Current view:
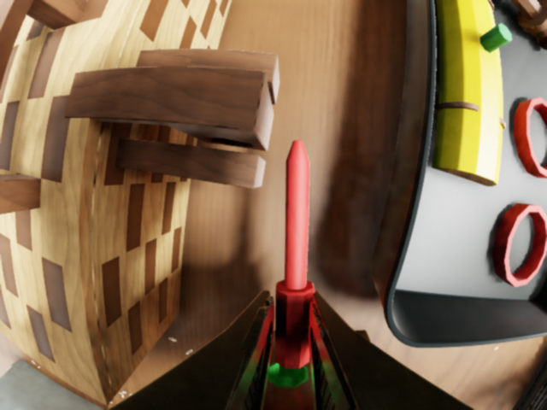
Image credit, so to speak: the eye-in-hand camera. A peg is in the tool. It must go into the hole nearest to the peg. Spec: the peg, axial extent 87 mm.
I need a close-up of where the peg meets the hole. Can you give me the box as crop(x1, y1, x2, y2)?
crop(200, 240, 360, 400)
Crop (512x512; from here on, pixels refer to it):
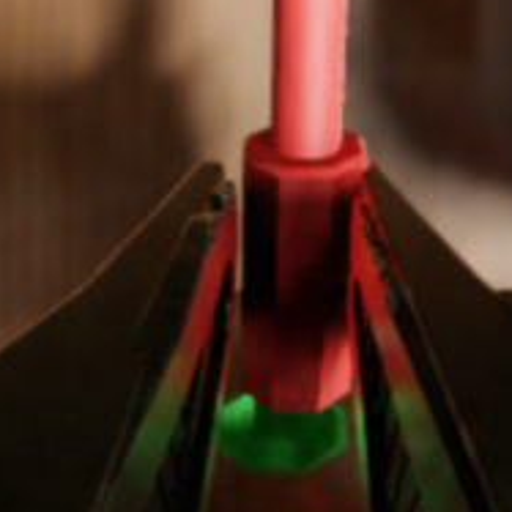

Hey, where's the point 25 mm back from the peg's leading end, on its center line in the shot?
(302, 226)

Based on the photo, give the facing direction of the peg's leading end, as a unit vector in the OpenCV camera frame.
[0.00, 0.99, 0.12]

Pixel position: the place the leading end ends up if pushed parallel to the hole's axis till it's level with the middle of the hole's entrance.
(291, 419)

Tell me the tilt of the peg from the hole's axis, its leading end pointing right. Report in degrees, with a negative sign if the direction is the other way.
1

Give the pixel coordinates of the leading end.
(294, 381)

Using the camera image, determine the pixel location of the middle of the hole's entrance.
(278, 426)

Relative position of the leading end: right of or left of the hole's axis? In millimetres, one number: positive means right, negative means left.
1.7

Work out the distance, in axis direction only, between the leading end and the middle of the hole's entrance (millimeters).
7.2

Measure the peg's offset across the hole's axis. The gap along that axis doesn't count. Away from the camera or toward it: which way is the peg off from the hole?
away

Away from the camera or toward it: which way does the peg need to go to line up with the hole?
toward

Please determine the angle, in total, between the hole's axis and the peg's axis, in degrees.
1
